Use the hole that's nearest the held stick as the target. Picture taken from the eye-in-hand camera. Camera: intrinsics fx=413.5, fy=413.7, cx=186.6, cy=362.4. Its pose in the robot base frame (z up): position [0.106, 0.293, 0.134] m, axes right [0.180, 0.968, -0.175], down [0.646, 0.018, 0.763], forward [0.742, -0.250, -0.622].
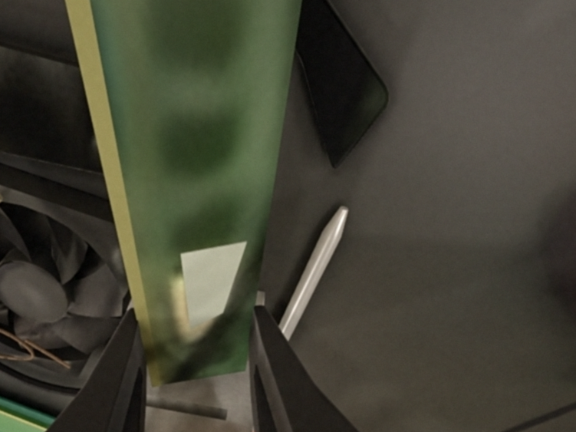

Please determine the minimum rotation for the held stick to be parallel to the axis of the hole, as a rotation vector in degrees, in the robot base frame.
[-2, -6, -5]
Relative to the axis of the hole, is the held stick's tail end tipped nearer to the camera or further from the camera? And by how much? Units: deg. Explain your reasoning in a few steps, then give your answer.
Leading end at (197, 374)
50 mm back along its center line: (193, 253)
If it were straight, that would be at (217, 239)
The difference has a component of 15.2 px nearer to the camera
At about 2.75 px/mm, that's 15.2 / 2.75 = 5.5 mm
Its tail end leans asin(5.5 / 50) = 6° that way, so its leading end points further from the camera
Answer: Nearer, 6 deg
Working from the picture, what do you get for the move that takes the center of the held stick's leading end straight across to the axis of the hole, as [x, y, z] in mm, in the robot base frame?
[-0.9, -3.4, 3.9]
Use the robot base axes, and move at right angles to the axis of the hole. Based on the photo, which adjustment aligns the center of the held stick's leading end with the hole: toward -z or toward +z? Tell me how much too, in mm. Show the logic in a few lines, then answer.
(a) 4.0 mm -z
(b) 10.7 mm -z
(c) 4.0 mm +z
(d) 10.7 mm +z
Move to the right ≈ -3.7 mm, along [0.25, 0.97, -0.07]
Move further from the camera ≈ -3.7 mm, along [-0.02, -0.06, -1.00]
z: -3.7 × -0.07 + -3.7 × -1.0 = 4.0 mm
Answer: c
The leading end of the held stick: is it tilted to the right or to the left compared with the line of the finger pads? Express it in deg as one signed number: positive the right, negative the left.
0
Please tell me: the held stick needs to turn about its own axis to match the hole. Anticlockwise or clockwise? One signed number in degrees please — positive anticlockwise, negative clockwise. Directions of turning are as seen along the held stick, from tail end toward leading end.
-20
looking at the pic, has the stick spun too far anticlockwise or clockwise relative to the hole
anticlockwise
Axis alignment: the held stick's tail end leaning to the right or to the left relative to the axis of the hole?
Left
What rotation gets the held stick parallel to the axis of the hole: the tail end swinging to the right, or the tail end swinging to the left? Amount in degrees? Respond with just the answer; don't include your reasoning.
Right, 5 deg
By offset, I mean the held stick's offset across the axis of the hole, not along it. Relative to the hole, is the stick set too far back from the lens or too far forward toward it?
Too far back from the lens, 3.7 mm.
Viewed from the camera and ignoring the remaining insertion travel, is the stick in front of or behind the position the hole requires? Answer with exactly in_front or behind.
behind
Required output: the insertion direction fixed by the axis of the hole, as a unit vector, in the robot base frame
[0.97, -0.25, 0.00]
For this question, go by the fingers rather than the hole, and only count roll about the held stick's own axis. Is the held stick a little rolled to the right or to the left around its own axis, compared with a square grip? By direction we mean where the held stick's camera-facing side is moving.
Right
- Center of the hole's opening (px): (182, 407)
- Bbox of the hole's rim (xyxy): [136, 393, 227, 421]
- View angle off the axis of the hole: 33 deg
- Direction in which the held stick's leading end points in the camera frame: [0.04, 0.54, 0.84]
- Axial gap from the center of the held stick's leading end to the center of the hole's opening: 14.6 mm
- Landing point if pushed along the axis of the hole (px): (194, 399)
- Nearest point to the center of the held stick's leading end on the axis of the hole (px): (184, 381)
